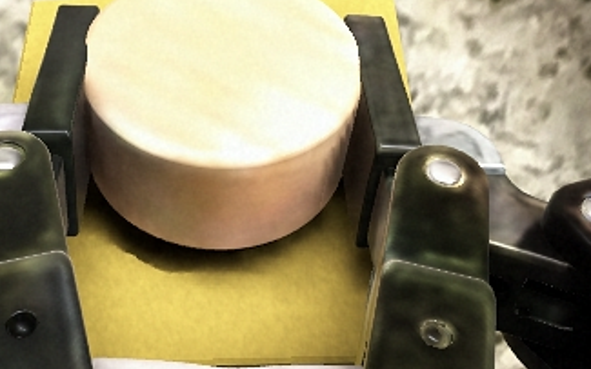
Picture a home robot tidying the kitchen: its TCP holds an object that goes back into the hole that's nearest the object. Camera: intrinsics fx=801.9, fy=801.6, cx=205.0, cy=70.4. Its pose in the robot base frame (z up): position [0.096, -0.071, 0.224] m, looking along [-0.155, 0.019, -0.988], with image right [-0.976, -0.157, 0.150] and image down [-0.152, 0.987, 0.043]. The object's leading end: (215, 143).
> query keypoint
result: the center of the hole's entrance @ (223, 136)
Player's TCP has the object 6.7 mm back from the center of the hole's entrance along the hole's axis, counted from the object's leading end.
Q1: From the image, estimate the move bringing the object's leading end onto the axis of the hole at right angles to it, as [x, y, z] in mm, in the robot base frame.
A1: [-0.6, -4.7, -3.6]
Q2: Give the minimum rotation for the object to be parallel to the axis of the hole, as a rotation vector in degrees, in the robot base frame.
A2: [-8, 5, 7]
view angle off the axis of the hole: 34°
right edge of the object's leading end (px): (339, 132)
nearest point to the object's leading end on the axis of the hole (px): (219, 116)
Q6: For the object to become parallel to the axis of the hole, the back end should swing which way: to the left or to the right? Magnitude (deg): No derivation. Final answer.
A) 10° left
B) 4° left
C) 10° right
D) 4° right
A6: A
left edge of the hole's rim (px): (100, 160)
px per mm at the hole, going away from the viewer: 4.3
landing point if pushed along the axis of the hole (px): (219, 162)
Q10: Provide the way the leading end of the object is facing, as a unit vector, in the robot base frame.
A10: [-0.19, 0.73, -0.66]
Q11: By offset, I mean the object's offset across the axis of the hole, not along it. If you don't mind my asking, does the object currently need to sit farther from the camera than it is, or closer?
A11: farther
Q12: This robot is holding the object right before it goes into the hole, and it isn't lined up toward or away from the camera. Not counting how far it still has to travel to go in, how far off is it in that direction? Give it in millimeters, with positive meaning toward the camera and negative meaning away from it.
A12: +6 mm
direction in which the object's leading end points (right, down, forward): [-0.03, 0.72, 0.69]
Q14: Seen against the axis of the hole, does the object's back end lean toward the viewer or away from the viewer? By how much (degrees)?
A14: 7° away
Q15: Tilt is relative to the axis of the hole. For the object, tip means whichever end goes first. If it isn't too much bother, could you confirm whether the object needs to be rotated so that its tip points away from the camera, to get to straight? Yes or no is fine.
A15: Yes
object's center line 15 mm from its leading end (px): (219, 85)
